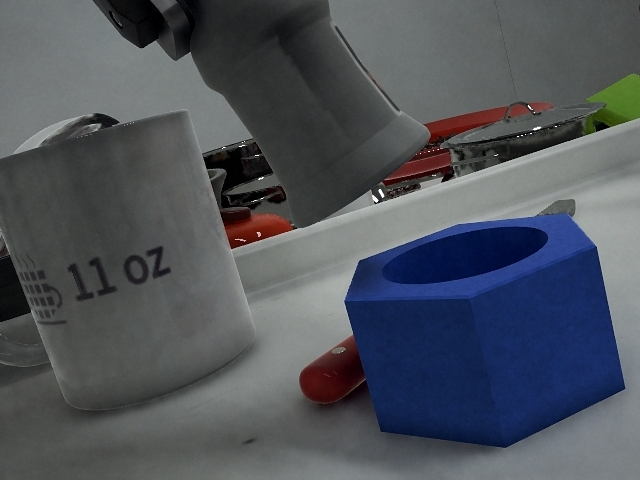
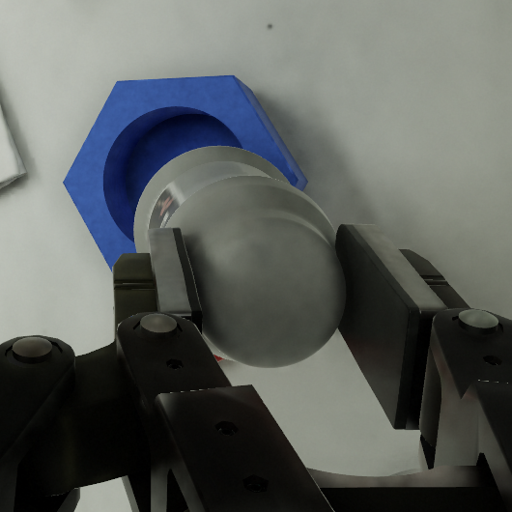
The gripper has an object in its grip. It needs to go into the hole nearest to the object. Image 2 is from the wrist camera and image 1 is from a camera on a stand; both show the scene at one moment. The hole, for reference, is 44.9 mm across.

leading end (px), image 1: [363, 182]
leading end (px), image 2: [217, 228]

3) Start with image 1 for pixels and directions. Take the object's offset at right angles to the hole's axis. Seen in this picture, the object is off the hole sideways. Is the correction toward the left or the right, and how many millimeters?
Toward the right, 21.0 mm

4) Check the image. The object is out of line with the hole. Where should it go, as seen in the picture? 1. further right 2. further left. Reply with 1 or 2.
1
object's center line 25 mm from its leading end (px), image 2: [232, 247]

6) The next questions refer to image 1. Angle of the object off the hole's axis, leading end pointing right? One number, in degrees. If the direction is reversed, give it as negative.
+20
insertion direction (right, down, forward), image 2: [0.33, 0.05, 0.94]
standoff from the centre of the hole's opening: 24.9 mm
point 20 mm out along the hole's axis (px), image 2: [158, 180]
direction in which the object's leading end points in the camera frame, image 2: [0.02, -0.08, 1.00]
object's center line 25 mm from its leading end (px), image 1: [310, 105]
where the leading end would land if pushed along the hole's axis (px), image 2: [232, 225]

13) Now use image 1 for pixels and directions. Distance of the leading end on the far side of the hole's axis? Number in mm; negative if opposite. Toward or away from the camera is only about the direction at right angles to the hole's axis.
+4.5
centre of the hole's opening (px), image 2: [174, 181]
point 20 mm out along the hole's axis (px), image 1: [445, 182]
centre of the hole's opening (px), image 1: [462, 253]
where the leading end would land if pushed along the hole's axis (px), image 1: [386, 267]

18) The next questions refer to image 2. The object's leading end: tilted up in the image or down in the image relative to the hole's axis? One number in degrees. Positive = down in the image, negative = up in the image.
-8

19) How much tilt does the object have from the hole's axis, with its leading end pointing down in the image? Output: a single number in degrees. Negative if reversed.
-8

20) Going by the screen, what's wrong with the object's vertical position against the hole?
It's low

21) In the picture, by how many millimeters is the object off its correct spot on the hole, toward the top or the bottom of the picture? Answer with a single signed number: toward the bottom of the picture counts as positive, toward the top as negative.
+13.0 mm

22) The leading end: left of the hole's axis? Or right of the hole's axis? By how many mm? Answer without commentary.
17.1 mm right

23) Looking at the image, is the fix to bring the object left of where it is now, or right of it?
The fix is to bring it left.
